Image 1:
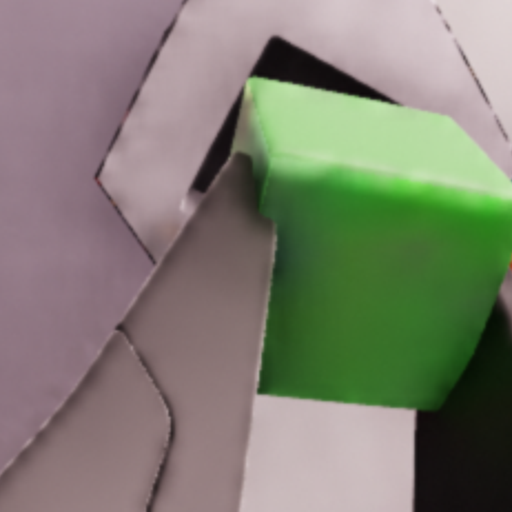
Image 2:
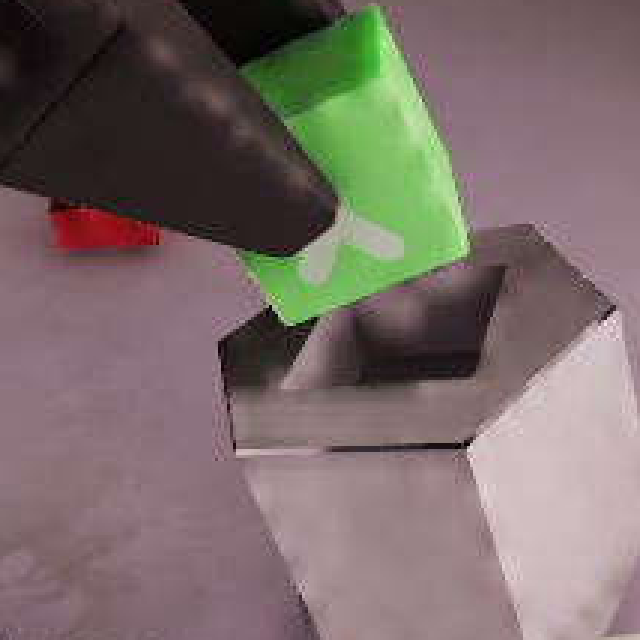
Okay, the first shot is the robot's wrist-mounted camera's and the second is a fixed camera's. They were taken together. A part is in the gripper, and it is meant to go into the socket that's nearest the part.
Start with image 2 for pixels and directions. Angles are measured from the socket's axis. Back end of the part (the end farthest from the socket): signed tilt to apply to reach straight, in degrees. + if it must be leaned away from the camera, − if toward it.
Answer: 5°

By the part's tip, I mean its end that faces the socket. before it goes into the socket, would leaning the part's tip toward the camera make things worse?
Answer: no

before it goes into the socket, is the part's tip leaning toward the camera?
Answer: no

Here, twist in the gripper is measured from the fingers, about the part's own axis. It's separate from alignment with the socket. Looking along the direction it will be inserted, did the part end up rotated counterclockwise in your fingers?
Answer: Yes

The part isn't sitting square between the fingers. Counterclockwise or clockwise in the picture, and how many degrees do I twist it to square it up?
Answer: Clockwise, 13°

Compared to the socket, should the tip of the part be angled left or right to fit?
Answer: Left.

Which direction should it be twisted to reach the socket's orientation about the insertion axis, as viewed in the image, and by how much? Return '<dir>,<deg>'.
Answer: clockwise,16

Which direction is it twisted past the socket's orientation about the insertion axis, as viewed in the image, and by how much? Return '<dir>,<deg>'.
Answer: counterclockwise,16

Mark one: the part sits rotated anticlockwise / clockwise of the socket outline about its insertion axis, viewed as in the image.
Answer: anticlockwise
